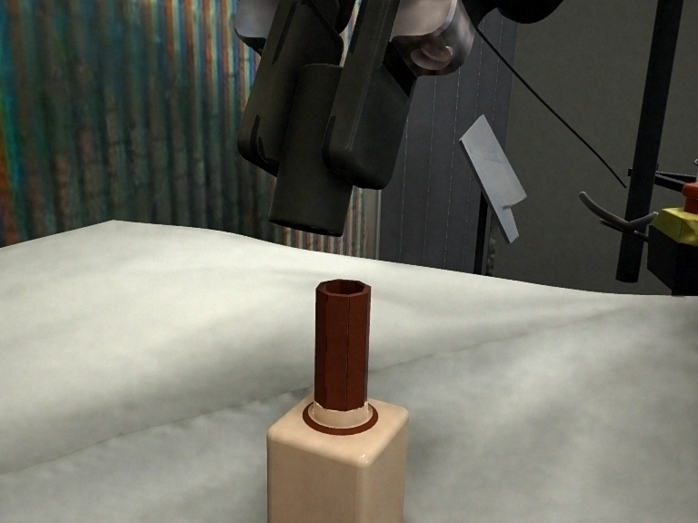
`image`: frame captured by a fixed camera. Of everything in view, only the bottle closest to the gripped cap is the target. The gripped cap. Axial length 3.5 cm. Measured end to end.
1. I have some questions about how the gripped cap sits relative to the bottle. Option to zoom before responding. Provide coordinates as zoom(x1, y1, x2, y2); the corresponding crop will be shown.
zoom(130, 10, 430, 310)
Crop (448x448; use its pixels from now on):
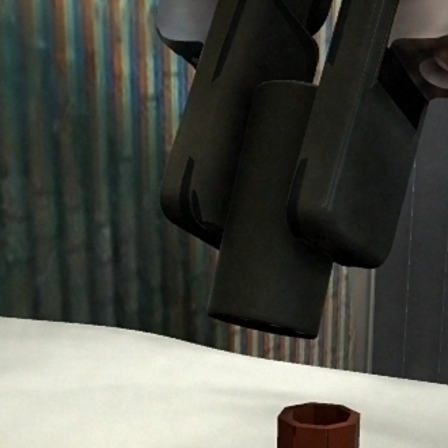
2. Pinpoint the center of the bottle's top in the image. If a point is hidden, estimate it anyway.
(319, 415)
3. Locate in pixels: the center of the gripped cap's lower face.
(261, 327)
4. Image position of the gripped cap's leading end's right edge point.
(317, 339)
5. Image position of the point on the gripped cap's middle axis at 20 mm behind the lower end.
(289, 196)
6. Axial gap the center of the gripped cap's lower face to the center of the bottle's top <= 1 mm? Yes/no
no
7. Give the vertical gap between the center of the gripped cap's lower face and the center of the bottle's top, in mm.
13.4
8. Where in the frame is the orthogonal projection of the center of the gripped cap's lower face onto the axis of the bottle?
(321, 329)
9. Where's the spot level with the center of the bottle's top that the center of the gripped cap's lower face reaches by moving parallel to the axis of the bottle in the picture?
(260, 412)
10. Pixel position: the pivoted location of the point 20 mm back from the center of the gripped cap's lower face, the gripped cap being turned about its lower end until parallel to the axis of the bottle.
(262, 190)
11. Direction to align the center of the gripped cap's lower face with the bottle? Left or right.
right
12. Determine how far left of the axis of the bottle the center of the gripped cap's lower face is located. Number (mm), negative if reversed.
+8.9
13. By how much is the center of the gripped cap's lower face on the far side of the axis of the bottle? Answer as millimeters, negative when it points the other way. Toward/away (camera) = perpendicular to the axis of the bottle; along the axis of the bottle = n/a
+0.6
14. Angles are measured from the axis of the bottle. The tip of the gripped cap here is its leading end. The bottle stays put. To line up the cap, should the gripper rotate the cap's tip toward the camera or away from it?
Rotate the tip 19° away from the camera.
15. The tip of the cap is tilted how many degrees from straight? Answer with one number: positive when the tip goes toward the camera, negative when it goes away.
+19°
